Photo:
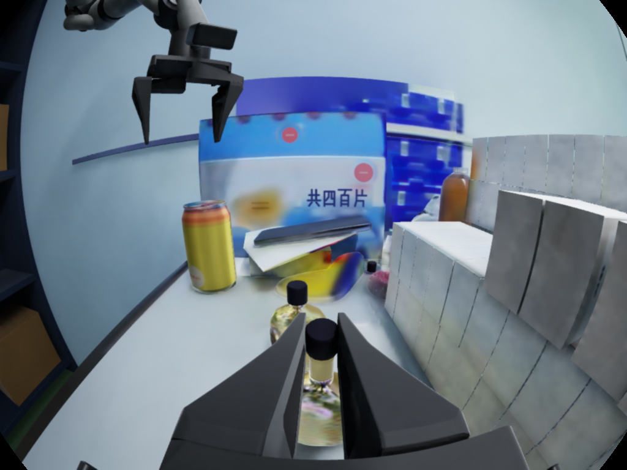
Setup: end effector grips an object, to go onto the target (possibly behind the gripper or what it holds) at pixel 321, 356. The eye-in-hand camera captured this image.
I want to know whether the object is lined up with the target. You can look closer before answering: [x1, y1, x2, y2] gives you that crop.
[290, 300, 390, 400]
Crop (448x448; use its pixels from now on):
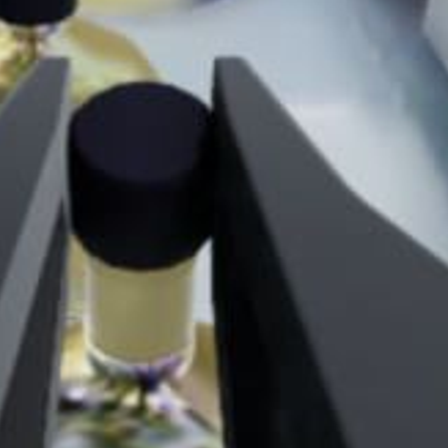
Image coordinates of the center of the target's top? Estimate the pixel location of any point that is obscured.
(141, 250)
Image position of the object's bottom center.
(142, 216)
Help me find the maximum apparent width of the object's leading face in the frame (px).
148 px
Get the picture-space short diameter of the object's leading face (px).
111 px
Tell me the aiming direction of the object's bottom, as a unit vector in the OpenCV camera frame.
[0.01, 0.89, 0.45]
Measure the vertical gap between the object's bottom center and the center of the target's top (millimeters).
3.2 mm
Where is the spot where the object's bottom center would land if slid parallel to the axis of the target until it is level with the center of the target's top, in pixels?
(142, 238)
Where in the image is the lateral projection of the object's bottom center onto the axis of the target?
(142, 228)
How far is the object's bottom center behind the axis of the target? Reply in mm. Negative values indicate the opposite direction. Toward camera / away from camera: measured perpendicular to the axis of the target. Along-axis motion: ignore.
1.9
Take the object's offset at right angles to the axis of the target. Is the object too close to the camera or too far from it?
Too far
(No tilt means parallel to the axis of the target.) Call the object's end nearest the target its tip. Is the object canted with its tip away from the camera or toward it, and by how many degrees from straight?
Tip away from the camera, 11.4°
